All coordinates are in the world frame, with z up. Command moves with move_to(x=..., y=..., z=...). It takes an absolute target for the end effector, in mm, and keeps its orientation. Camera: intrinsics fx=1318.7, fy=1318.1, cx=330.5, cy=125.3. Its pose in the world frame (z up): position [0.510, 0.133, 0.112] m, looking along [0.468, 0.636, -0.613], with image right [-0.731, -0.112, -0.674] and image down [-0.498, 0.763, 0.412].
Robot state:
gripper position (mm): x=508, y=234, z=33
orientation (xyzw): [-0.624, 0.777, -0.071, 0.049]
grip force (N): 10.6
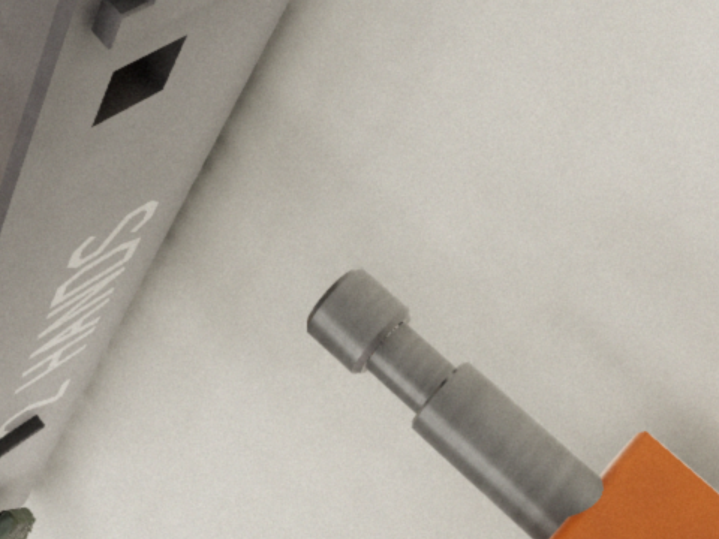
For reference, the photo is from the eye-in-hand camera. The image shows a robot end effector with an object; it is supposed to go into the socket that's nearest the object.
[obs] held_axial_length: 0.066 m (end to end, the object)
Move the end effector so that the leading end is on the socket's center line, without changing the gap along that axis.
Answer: move_to(x=508, y=234, z=33)
